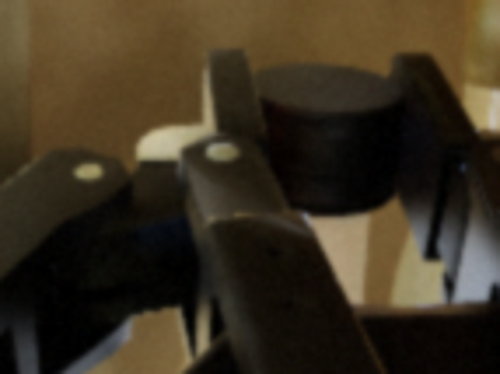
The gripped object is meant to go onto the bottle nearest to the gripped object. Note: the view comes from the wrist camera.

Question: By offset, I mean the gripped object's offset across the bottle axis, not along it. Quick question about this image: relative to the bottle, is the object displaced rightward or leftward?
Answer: It's displaced rightward.

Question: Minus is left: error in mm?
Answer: 2.2 mm

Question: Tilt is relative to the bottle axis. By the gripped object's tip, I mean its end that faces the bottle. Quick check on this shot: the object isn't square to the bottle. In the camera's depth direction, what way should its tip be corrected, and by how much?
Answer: Toward the camera, 8°

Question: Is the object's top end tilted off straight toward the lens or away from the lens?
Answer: Toward the lens, 8 degrees.
